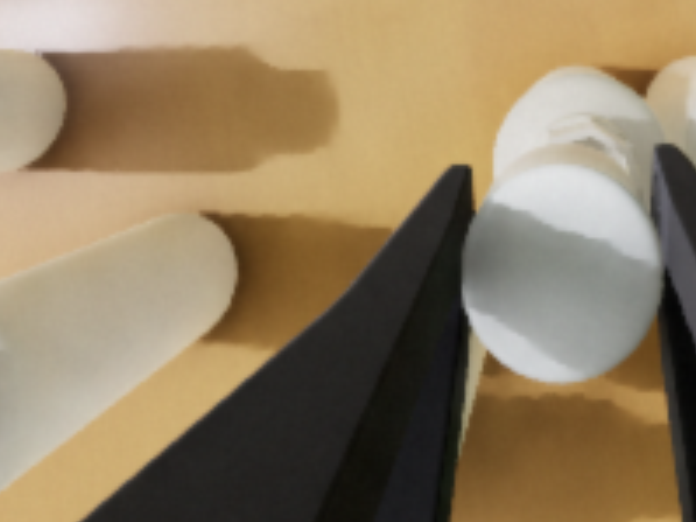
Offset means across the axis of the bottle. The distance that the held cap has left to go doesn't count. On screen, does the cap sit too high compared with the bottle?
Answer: No

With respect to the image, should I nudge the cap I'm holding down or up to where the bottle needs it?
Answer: up

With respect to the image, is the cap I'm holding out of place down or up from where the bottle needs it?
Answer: down

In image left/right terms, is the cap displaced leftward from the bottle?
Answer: Yes

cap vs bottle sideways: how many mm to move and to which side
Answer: 3.3 mm, right
